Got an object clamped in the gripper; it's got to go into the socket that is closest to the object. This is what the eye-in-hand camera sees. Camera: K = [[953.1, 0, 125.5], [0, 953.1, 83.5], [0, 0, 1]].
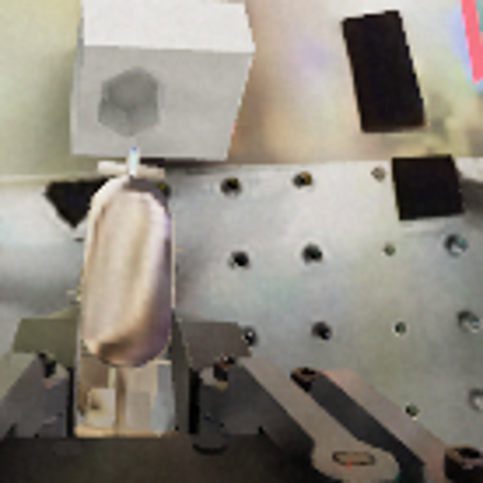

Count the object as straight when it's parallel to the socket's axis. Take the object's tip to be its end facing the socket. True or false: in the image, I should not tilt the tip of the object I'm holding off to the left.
False

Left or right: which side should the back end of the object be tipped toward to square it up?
Right

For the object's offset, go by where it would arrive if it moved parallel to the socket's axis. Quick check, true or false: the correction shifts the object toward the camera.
True

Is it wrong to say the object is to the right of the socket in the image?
Yes

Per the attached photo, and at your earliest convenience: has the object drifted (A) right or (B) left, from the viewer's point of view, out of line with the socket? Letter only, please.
B
